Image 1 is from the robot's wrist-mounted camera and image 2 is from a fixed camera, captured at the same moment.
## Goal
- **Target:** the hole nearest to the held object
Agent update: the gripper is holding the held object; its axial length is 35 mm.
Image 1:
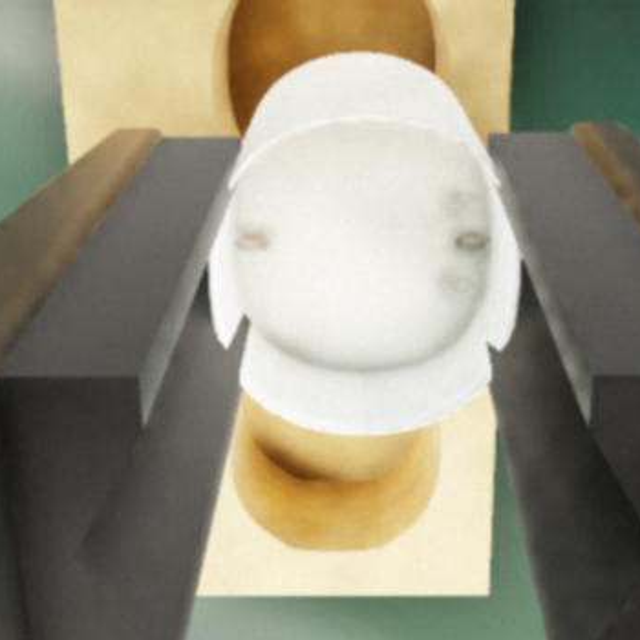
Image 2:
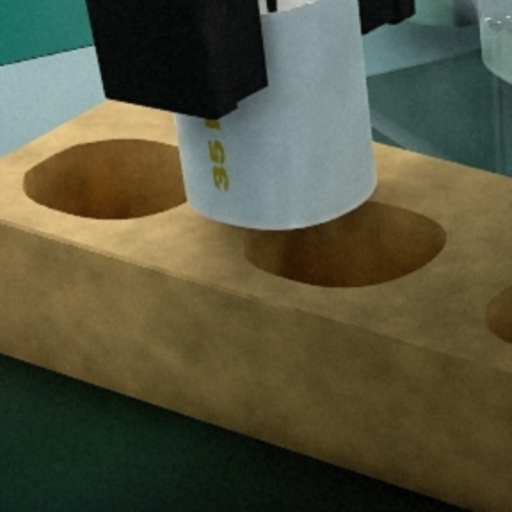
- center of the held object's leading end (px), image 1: [358, 183]
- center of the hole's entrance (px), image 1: [330, 95]
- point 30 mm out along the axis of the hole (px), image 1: [329, 140]
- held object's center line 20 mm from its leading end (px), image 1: [361, 236]
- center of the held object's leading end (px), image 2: [280, 195]
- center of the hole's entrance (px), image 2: [342, 242]
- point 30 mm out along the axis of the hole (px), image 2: [326, 62]
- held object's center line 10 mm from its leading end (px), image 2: [272, 135]
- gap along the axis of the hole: 7 mm
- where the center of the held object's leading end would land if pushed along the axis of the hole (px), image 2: [283, 236]
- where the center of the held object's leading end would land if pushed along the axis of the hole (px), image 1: [357, 171]
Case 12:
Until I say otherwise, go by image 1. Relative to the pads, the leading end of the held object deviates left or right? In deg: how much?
1 degree left
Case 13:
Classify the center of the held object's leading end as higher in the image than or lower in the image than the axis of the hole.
lower
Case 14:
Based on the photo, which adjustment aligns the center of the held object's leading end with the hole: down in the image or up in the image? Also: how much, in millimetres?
9 mm up
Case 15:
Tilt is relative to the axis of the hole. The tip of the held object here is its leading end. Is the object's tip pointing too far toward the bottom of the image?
No
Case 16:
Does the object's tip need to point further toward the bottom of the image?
Yes
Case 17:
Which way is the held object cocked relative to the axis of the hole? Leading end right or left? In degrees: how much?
0 degrees
